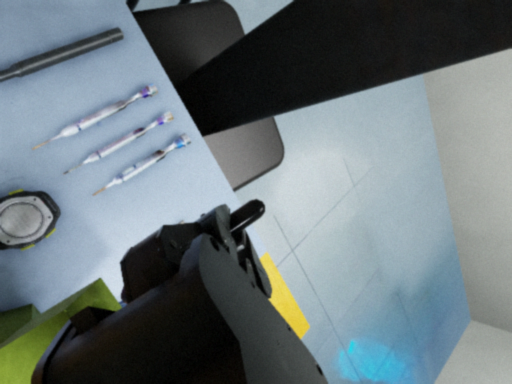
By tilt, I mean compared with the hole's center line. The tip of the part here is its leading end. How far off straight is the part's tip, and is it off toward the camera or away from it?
4.3°, away from the camera

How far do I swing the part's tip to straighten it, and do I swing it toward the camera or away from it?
4.3°, toward the camera

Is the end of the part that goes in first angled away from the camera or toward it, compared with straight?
away

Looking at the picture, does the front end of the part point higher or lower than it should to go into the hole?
lower

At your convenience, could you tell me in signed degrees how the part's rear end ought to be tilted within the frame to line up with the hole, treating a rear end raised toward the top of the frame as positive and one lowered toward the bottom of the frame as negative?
-2.7°

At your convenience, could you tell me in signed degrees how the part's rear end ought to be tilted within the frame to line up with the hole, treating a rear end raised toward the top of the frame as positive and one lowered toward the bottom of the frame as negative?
-2.7°

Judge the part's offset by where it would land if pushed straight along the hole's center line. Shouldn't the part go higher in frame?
No

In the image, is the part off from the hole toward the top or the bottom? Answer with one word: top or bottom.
top

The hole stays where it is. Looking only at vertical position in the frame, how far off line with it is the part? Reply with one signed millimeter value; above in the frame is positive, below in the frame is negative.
+2.0 mm

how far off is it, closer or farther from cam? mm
closer, 3.1 mm

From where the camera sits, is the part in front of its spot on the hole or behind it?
in front
